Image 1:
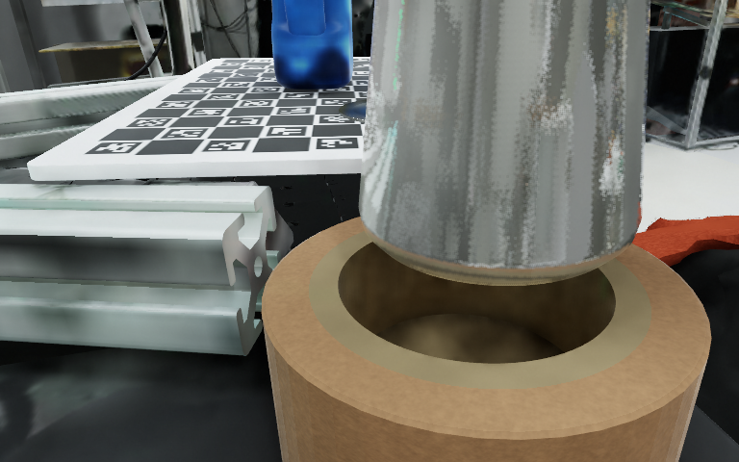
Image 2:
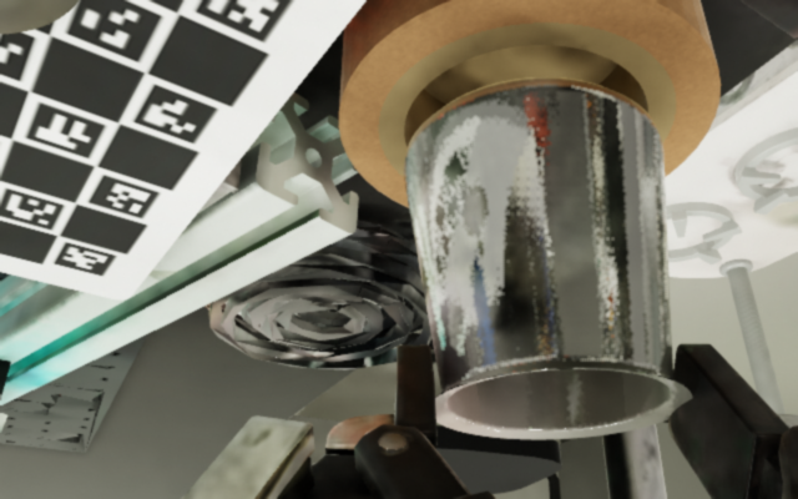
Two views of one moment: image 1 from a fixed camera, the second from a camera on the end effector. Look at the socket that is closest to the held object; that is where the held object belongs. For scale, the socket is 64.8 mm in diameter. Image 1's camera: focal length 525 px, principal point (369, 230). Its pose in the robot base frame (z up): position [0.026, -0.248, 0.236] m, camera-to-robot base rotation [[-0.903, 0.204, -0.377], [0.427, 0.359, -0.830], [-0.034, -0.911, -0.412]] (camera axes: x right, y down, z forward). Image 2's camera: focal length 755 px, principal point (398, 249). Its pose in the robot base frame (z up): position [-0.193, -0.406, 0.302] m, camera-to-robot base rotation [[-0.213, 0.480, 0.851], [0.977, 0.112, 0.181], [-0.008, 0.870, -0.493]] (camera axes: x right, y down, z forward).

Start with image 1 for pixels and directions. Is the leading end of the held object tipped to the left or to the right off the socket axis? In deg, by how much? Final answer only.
1° right
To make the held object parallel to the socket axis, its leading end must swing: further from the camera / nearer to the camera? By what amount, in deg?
1° nearer
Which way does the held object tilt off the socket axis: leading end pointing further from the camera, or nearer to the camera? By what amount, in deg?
1° further
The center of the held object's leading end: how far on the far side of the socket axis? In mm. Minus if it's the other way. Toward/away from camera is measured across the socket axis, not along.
6.1
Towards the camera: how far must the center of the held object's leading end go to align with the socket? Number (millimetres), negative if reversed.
6.1
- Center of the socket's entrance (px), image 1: (470, 277)
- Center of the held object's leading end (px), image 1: (490, 227)
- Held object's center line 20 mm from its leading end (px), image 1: (493, 147)
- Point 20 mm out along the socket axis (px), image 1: (474, 200)
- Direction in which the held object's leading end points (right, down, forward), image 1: [0.06, 0.90, 0.43]
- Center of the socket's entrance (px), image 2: (523, 131)
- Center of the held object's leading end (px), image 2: (528, 147)
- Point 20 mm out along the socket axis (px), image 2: (529, 193)
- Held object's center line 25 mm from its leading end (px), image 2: (535, 233)
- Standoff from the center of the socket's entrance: 11.0 mm
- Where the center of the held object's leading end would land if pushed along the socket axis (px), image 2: (524, 114)
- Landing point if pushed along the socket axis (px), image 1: (488, 267)
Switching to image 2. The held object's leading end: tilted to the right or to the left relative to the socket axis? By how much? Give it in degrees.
0°
